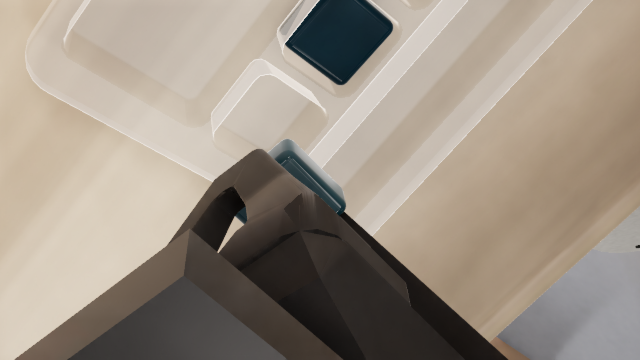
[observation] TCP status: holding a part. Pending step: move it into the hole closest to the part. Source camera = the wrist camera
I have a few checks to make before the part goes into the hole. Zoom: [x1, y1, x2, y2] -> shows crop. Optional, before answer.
[130, 0, 430, 300]
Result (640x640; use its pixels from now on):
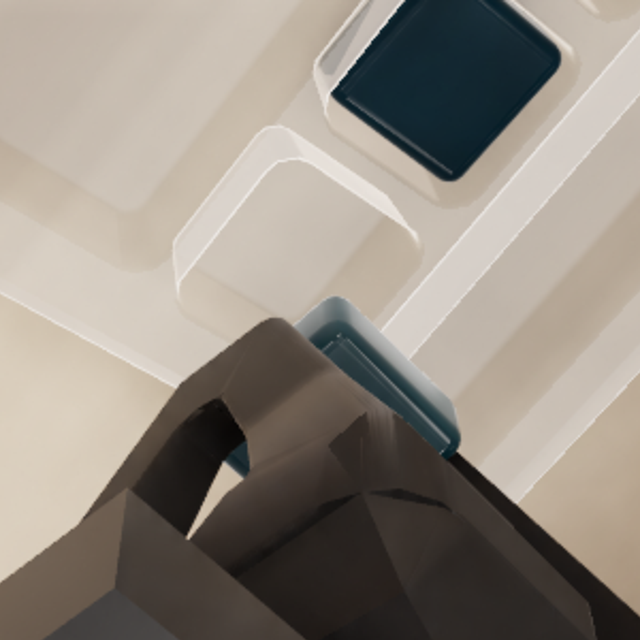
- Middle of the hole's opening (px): [300, 274]
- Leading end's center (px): [331, 402]
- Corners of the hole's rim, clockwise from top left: [286, 148], [434, 246], [313, 388], [163, 303]
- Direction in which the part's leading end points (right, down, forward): [-0.07, -0.45, 0.89]
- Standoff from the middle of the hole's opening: 16.2 mm
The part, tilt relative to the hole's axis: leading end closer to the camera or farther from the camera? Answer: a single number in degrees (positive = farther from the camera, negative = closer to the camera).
9
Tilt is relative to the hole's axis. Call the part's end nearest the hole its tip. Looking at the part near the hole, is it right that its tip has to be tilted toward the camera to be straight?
Yes
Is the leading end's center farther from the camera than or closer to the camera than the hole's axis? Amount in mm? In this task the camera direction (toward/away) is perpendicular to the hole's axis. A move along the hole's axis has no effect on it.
Farther, 7.0 mm
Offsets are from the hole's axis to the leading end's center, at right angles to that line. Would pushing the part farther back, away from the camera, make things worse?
Yes
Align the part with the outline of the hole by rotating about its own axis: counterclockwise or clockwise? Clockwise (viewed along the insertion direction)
Counterclockwise
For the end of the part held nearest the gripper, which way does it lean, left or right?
left
